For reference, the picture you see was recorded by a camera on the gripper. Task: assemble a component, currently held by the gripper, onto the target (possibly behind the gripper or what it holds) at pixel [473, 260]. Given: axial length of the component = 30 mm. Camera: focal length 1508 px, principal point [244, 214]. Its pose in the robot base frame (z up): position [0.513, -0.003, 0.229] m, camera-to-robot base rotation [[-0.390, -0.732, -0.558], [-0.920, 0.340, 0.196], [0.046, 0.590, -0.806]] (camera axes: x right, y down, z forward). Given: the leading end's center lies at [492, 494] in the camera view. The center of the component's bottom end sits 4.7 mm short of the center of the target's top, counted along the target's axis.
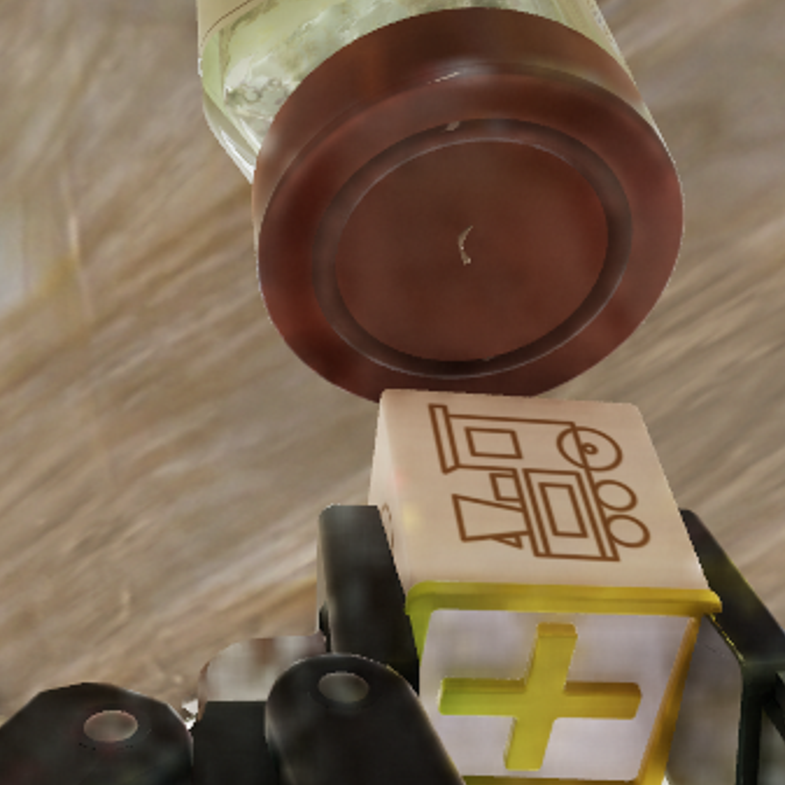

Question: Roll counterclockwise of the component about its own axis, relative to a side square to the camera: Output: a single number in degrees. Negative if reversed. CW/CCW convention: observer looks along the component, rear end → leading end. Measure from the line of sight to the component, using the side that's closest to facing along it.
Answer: -17

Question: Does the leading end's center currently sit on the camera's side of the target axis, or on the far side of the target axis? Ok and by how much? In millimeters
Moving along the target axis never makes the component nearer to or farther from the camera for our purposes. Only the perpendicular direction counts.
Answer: far side, 30.0 mm

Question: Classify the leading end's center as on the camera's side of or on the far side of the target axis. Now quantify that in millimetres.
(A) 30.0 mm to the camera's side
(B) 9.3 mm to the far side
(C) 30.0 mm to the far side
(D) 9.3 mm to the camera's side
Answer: C

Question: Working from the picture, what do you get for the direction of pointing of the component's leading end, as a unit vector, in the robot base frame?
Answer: [-0.10, 0.00, -1.00]

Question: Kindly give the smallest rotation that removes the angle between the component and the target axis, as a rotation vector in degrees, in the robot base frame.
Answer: [0, -6, 0]

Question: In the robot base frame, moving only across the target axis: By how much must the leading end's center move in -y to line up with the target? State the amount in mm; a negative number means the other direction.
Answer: 8.0

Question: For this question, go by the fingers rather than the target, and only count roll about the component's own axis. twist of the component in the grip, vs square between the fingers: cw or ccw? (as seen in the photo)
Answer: cw

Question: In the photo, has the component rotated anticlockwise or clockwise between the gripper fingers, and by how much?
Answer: It has rotated 2° clockwise between the fingers.

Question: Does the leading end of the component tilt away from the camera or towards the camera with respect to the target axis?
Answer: away

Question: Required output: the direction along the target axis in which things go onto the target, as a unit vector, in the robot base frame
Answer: [0.00, 0.00, -1.00]

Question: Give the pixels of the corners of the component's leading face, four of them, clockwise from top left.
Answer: [380, 384], [640, 394], [593, 594], [356, 586]

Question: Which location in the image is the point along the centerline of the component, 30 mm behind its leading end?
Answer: [538, 705]

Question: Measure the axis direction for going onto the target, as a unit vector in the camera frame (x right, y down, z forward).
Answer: [-0.05, -0.59, 0.81]

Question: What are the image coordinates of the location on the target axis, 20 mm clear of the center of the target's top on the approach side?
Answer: [510, 393]

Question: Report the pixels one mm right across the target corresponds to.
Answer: 9.8

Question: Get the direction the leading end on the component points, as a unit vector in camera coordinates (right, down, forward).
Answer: [-0.01, -0.52, 0.86]

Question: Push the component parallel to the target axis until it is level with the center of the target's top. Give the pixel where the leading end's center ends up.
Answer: [485, 464]
